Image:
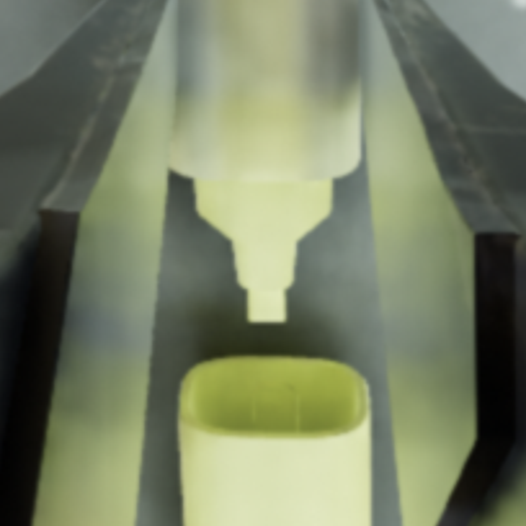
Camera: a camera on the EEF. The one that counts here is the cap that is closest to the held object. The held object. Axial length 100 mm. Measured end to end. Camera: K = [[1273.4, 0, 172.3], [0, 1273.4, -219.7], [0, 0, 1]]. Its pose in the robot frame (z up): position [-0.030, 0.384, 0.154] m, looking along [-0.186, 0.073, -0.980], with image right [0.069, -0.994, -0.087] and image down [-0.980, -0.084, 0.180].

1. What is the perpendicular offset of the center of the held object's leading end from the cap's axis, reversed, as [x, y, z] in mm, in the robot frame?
[0.1, -0.6, 1.6]
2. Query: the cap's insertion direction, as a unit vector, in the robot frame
[-0.99, -0.11, 0.00]
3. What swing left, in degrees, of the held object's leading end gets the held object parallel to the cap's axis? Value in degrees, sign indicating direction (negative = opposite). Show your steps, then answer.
Leading end at (266, 319)
30 mm back along its center line: (261, 96)
If it were straight, that would be at (258, 93)
The difference has a component of 2.2 px right
At about 8.31 px/mm, that's 2.2 / 8.31 = 0.3 mm
Its back end leans asin(0.3 / 30) = 1° that way, so its leading end points left
So: -1
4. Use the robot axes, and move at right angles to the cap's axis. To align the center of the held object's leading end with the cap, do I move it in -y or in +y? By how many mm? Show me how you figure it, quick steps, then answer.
Move right ≈ 0.5 mm, along [0.11, -0.99, -0.03]
Move away from the camera ≈ -1.7 mm, along [0.00, 0.03, -1.00]
y: 0.5 × -0.99 + -1.7 × 0.03 = -0.5 mm
So: -y, 0.5 mm
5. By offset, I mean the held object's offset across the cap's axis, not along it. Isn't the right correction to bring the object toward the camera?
Yes
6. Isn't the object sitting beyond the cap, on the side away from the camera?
Yes
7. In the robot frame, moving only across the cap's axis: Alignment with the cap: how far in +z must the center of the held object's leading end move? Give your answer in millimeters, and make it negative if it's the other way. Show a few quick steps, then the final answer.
Move right ≈ 0.5 mm, along [0.11, -0.99, -0.03]
Move away from the camera ≈ -1.7 mm, along [0.00, 0.03, -1.00]
z: 0.5 × -0.03 + -1.7 × -1.0 = 1.7 mm
So: 1.7
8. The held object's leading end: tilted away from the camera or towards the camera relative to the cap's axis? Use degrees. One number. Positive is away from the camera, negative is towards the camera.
1
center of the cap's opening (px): (273, 395)
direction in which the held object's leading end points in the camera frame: [0.04, 0.98, 0.20]
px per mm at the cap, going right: 8.0
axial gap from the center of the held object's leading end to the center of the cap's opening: 9.4 mm
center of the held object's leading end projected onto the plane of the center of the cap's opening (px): (268, 387)
